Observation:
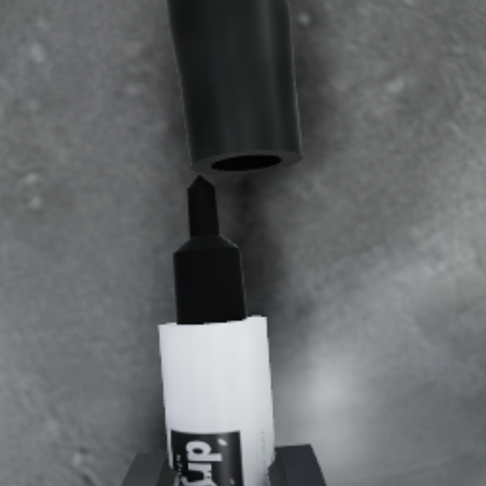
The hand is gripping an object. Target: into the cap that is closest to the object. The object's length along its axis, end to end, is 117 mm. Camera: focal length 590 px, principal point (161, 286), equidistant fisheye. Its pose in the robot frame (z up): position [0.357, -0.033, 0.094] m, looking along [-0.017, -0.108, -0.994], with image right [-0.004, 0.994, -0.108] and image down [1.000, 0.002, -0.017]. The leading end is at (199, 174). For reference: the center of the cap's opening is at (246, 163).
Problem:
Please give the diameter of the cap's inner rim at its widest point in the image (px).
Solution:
72 px
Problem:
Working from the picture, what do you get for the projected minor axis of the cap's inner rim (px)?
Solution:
15 px
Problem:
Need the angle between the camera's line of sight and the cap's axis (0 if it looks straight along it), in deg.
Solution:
78 deg
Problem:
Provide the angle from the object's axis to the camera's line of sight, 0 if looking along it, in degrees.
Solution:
79 deg
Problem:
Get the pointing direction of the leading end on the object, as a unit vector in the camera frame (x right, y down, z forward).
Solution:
[-0.08, -1.00, 0.01]
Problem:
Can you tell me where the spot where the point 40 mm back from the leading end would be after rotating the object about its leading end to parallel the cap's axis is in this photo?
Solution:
(221, 452)
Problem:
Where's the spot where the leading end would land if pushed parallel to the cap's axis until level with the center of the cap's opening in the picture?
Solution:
(198, 165)
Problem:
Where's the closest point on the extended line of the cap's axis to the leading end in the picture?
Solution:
(247, 172)
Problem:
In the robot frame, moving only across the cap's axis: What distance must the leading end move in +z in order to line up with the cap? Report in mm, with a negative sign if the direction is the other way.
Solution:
-1.7
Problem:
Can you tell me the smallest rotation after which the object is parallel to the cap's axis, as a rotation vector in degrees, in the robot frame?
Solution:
[0, 0, 0]
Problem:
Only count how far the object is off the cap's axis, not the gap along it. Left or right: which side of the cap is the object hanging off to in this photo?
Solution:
left
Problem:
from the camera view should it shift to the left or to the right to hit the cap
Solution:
to the right
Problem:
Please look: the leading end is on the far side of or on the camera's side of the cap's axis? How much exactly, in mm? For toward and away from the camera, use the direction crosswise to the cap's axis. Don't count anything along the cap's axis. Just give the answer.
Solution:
camera's side, 1.8 mm
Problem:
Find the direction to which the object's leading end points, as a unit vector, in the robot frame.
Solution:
[-1.00, -0.08, 0.01]
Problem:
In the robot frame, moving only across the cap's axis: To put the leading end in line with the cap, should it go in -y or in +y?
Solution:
+y
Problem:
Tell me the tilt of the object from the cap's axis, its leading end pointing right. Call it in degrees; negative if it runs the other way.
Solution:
0
